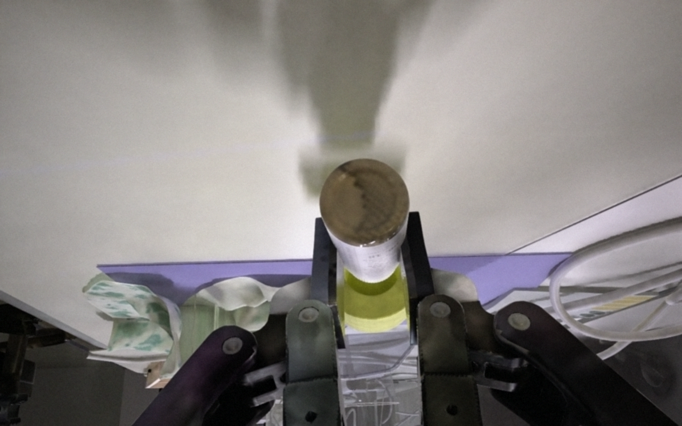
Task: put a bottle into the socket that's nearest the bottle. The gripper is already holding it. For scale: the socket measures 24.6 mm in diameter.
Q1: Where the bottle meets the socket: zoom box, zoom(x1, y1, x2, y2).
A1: zoom(230, 120, 470, 360)
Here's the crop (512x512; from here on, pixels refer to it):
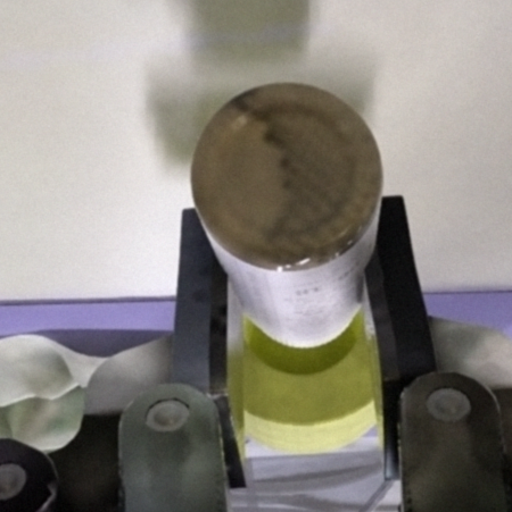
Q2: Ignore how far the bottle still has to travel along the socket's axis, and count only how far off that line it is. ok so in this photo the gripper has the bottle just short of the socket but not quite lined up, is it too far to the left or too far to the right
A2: too far to the right
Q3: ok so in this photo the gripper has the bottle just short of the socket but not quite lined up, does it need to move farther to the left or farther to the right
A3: farther to the left
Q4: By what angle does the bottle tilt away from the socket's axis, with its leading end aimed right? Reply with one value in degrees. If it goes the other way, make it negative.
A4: 1
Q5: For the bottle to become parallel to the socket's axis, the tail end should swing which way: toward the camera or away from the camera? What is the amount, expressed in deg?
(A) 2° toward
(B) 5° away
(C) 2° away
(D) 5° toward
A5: B
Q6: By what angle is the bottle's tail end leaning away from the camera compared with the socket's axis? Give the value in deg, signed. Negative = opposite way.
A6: -5
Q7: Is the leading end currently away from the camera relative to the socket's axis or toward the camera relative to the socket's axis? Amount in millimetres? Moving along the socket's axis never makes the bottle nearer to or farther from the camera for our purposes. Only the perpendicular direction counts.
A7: 0.3 mm toward
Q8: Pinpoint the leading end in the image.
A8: [302, 292]
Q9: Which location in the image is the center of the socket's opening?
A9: [300, 313]
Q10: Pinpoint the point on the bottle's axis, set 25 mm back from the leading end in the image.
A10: [298, 261]
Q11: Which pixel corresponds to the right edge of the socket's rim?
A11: [363, 309]
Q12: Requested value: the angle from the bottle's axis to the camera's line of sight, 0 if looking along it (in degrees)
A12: 12
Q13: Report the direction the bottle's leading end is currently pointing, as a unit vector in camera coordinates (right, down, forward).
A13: [0.08, 0.28, 0.96]
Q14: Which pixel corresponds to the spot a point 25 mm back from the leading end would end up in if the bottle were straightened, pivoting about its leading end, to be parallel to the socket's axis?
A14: [300, 248]
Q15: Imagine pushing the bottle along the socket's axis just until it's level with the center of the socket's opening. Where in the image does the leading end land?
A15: [304, 314]
